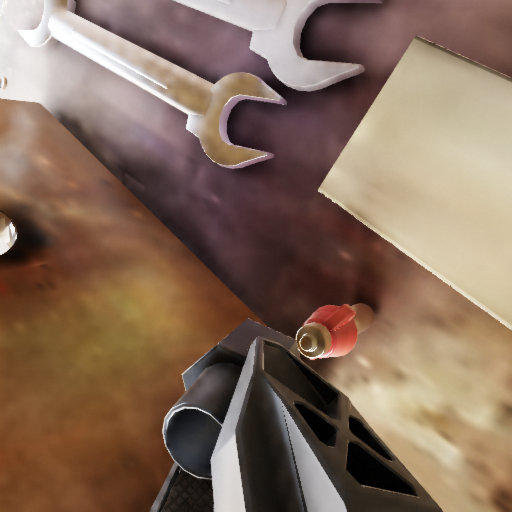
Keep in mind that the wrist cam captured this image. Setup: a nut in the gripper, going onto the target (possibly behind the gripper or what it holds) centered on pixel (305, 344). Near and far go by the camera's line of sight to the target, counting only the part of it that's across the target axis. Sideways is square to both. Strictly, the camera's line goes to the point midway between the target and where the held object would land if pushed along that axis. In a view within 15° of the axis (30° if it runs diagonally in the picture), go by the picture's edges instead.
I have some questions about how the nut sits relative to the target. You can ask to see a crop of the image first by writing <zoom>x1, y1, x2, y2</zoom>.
<zoom>150, 252, 410, 512</zoom>
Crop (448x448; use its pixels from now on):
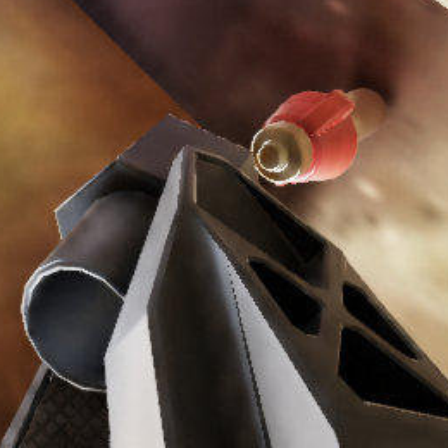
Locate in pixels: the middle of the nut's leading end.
(189, 198)
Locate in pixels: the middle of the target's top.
(268, 158)
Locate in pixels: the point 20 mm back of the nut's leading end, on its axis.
(125, 275)
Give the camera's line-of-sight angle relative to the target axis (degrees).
29.8
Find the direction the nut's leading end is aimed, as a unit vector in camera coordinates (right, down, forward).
[0.37, -0.19, 0.91]
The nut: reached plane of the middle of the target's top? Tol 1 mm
no
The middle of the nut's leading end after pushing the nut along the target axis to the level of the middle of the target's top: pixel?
(285, 149)
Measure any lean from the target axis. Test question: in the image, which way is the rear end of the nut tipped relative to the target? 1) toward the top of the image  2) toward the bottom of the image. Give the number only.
2
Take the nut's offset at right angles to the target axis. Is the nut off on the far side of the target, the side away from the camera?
No
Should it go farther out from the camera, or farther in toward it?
Farther out from the camera, 4.0 mm.
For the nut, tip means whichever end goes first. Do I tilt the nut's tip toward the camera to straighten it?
Yes.
